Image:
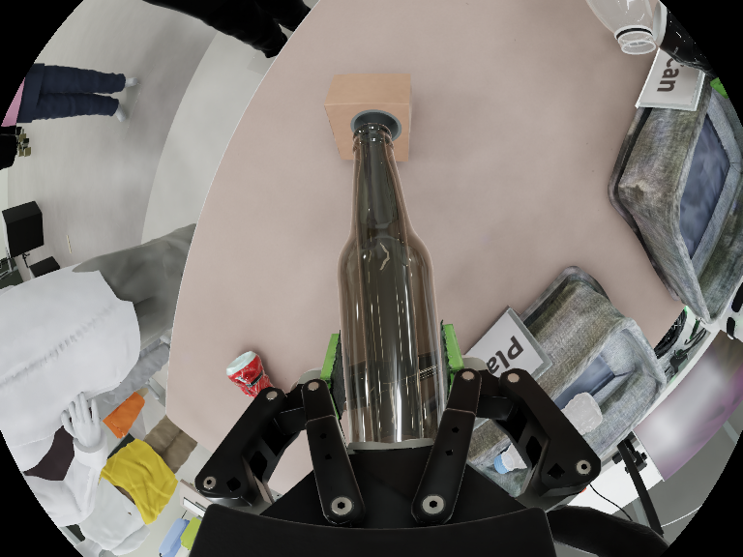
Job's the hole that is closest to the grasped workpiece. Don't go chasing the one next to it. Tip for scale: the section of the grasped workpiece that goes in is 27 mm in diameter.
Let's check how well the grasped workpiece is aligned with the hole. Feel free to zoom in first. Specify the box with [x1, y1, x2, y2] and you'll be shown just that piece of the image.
[290, 40, 500, 250]
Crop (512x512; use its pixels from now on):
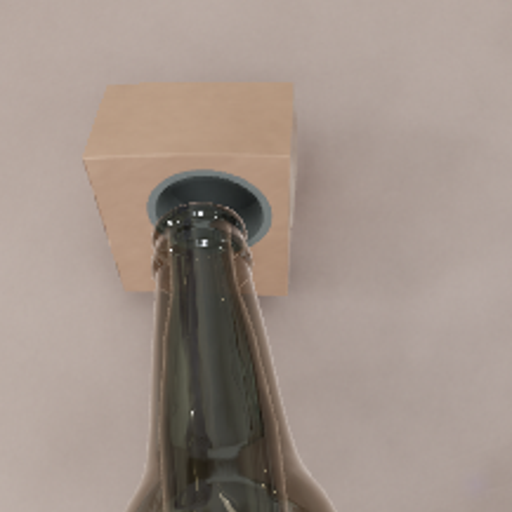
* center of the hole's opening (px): (209, 214)
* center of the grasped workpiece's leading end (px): (198, 229)
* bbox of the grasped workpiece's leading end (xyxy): [151, 199, 244, 256]
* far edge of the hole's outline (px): (203, 248)
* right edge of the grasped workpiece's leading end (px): (244, 230)
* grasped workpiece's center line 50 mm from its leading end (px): (214, 385)
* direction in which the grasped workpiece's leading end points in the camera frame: [-0.08, -0.98, 0.18]
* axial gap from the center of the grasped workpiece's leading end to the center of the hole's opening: 4 mm
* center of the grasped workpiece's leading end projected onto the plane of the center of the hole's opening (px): (199, 218)
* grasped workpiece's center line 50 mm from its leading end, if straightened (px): (175, 380)
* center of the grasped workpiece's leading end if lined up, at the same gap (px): (207, 225)

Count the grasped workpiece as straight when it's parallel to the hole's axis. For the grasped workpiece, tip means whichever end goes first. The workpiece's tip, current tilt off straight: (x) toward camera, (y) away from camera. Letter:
x

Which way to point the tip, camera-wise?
Away from the camera.

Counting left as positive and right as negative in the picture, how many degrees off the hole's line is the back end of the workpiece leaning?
-11°

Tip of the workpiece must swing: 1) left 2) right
2

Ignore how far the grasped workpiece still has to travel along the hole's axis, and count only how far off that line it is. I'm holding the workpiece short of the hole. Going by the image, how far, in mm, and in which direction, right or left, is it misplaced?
2 mm, left

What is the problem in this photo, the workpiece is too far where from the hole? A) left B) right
A

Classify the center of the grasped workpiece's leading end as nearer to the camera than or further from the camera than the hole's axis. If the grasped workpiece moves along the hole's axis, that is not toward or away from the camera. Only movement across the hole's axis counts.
further

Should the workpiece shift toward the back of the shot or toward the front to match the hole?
Toward the front
